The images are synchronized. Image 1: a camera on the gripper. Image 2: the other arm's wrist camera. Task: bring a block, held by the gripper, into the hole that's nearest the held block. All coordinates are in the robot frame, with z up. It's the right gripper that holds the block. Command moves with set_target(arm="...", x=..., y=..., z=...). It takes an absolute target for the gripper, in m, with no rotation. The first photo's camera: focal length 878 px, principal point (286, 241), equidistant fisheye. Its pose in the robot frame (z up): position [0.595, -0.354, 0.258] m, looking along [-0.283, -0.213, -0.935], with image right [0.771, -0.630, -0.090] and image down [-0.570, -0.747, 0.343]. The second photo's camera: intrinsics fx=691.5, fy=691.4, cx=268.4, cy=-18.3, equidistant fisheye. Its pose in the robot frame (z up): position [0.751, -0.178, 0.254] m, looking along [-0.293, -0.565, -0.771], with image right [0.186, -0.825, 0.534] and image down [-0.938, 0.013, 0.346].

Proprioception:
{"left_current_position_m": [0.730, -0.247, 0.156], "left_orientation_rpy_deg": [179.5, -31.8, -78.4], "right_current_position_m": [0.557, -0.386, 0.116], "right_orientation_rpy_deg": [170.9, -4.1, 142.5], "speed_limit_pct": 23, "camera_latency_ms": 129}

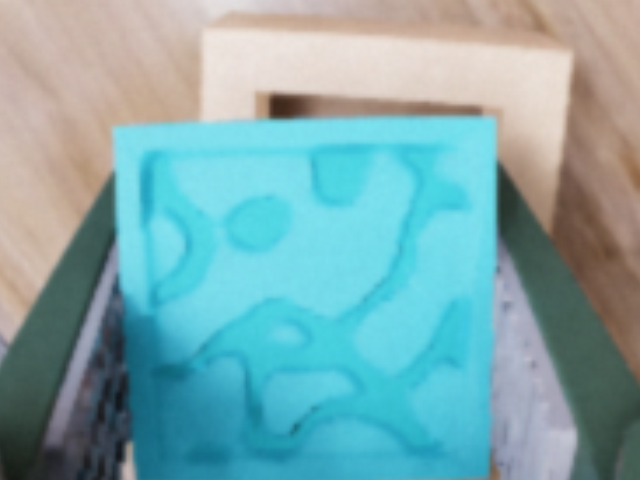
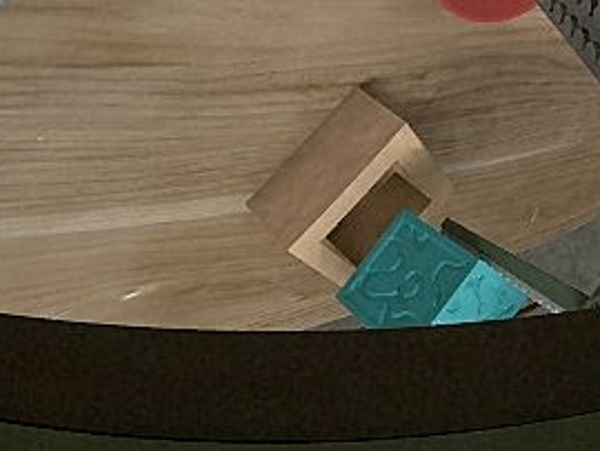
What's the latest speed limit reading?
23%
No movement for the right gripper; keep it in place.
set_target(arm="right", x=0.557, y=-0.386, z=0.116)
